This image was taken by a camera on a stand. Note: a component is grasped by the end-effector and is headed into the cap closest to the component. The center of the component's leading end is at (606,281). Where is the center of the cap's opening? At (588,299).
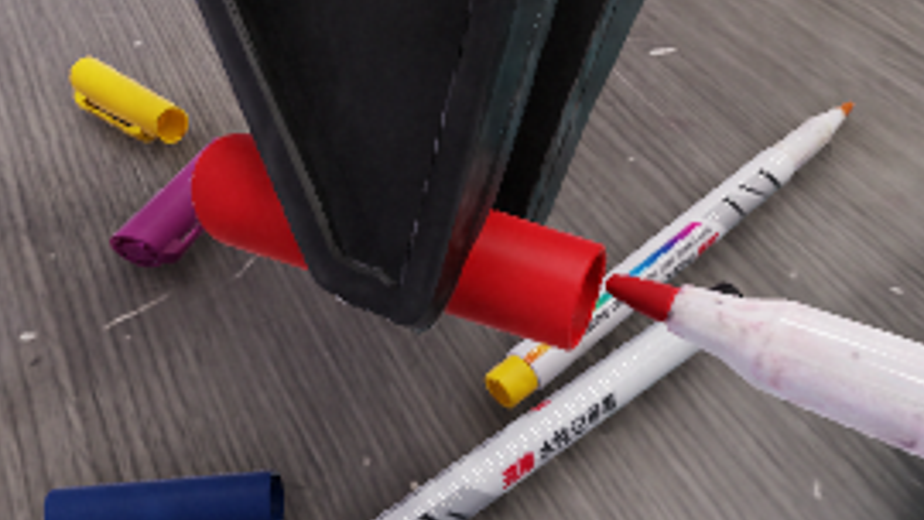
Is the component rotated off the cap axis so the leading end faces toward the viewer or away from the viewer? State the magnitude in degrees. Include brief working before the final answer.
If it were straight, the component would be seen about 80° from end-on
It's seen about 72° from end-on
Its back end leans 80 - 72 = 8° toward the viewer, so its leading end points away from the viewer
So: Away, 8°
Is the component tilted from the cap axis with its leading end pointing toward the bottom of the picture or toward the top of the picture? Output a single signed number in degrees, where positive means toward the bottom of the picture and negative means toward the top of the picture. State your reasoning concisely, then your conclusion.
Leading end at (606,281)
20 mm back along its center line: (818,361)
If it were straight, that would be at (822,348)
The difference has a component of 14.3 px toward the bottom of the picture
At about 11.7 px/mm, that's 14.3 / 11.7 = 1.2 mm
Its back end leans asin(1.2 / 20) = 3° that way, so its leading end points toward the top of the picture
So: -3
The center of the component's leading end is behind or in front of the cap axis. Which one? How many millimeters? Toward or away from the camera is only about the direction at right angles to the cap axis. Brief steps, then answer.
Leading end at (606,281), cap at (588,299)
Gap along the axis ≈ 1.4 mm
Pushed straight in, it lands at (592,277)
Its miss has a component of 2.7 px toward the viewer
Scale that way ≈ 1.95 px/mm
Offset = 2.7 / 1.95 = 1.4 mm
So: In front, 1.4 mm
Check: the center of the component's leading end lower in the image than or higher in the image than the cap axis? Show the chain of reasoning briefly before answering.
Leading end at (606,281), cap at (588,299)
Gap along the axis ≈ 1.4 mm
Pushed straight in, it lands at (592,277)
Its miss has a component of 22.8 px toward the top of the picture
Scale that way ≈ 10.58 px/mm
Offset = 22.8 / 10.58 = 2.2 mm
So: Higher
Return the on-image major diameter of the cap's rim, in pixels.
95 px
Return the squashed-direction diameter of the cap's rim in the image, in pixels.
17 px
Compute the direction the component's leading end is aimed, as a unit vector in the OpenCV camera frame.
[-0.86, -0.36, 0.37]
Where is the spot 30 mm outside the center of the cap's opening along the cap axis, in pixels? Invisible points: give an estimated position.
(913,402)
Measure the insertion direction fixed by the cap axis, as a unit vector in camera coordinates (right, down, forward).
[-0.92, -0.31, 0.24]
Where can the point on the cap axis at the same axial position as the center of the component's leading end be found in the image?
(601,303)
